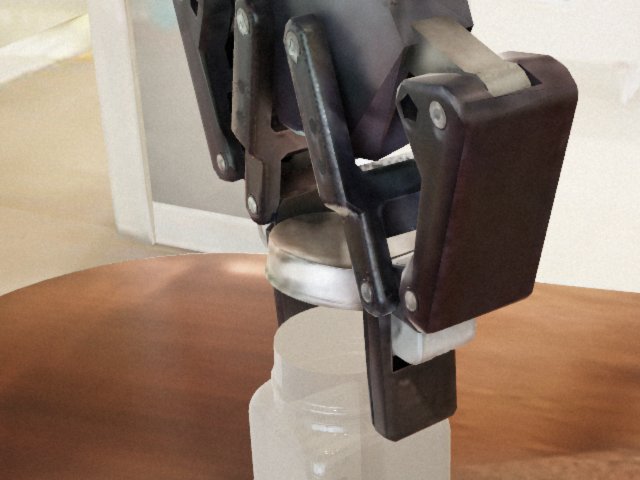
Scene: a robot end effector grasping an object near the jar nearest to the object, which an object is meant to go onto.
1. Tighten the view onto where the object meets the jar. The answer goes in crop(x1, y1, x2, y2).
crop(210, 120, 530, 440)
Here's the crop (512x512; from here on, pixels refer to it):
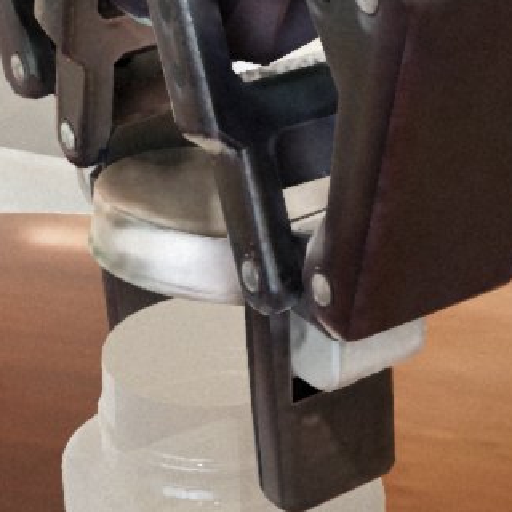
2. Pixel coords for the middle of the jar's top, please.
(214, 345)
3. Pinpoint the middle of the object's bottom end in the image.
(229, 251)
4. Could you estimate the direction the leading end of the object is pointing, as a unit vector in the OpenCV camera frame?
[-0.06, 0.94, 0.34]
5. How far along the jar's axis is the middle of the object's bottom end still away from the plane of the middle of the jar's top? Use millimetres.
15.0 mm
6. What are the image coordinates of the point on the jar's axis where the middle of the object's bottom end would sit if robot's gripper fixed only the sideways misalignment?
(210, 263)
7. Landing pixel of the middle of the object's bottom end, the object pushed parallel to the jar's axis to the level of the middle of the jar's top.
(232, 332)
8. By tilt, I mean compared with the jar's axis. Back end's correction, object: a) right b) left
b
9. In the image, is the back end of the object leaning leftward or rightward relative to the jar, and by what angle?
Rightward, 6°
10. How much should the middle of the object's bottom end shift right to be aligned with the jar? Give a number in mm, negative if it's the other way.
-3.0
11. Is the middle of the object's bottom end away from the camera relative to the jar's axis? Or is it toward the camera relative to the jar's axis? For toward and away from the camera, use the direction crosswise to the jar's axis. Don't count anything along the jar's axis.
away
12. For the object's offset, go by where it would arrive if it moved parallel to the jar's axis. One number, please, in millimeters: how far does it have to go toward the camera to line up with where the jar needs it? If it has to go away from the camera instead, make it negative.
+3.9 mm
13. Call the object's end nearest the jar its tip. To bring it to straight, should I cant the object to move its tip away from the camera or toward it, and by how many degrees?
Tip away from the camera, 6°
